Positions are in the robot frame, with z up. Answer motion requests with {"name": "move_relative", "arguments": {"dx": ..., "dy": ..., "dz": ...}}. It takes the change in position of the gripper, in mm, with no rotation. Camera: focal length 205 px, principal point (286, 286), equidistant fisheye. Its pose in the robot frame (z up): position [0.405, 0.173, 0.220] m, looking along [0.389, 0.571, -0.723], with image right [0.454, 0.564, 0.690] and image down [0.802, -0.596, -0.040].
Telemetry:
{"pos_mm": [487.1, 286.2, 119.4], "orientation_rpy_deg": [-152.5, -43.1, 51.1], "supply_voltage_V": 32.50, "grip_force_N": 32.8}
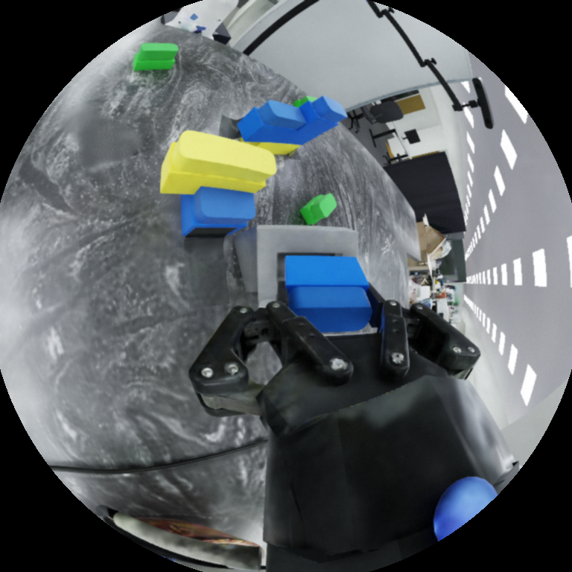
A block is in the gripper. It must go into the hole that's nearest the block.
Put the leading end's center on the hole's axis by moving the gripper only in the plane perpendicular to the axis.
{"name": "move_relative", "arguments": {"dx": -0.2, "dy": -4.9, "dz": -4.7}}
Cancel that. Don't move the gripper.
{"name": "move_relative", "arguments": {"dx": 0.0, "dy": 0.0, "dz": 0.0}}
